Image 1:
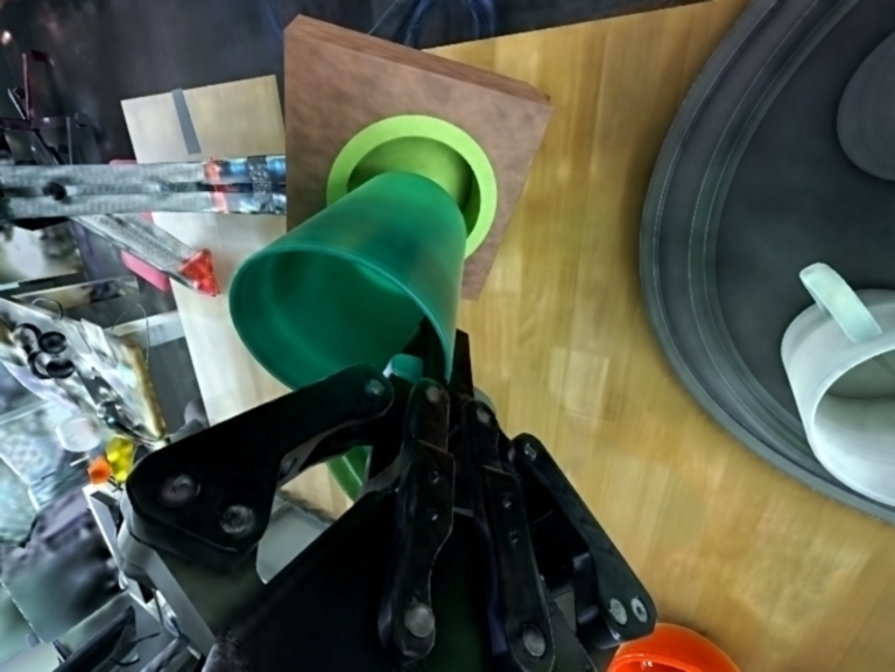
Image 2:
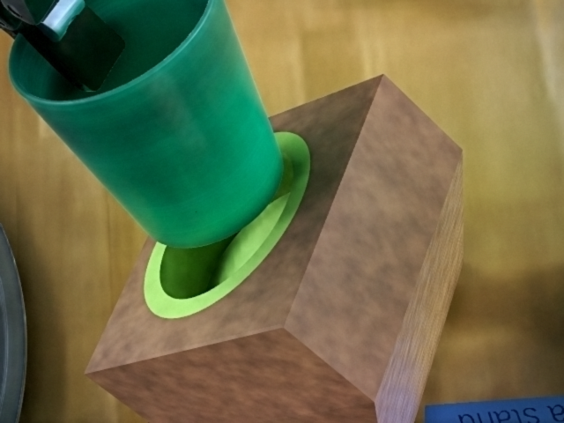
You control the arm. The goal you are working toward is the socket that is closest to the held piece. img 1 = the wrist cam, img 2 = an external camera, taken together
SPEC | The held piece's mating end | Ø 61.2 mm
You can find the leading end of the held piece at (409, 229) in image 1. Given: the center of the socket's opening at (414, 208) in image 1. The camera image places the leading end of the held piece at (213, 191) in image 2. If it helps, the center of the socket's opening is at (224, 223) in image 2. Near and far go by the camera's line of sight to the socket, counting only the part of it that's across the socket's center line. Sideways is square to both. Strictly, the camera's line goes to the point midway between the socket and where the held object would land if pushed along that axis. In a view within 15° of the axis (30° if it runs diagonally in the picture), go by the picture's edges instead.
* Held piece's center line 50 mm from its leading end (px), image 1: (373, 290)
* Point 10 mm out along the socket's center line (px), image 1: (416, 218)
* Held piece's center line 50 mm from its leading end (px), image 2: (153, 92)
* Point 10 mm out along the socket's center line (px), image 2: (205, 206)
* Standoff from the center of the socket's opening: 10.8 mm
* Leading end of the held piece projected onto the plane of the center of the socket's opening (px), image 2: (234, 209)
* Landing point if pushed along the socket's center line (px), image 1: (408, 218)

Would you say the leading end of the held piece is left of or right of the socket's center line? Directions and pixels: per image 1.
Left

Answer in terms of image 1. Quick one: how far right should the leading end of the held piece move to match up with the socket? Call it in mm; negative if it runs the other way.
3.9

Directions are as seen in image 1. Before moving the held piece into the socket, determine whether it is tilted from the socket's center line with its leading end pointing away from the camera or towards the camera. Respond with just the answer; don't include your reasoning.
Away

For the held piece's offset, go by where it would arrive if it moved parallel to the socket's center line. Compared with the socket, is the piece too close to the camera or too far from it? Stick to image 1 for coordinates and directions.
Too far

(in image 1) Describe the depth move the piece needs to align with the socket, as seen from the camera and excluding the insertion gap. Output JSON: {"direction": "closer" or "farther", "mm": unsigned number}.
{"direction": "closer", "mm": 4.7}

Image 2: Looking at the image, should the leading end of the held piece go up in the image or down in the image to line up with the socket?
Down

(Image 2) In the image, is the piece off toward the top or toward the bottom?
Top

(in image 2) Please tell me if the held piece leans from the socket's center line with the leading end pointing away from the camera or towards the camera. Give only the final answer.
Away

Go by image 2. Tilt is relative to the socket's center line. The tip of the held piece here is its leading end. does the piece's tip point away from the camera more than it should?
yes

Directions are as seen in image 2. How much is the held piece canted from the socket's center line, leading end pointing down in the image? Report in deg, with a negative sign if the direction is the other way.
14.1
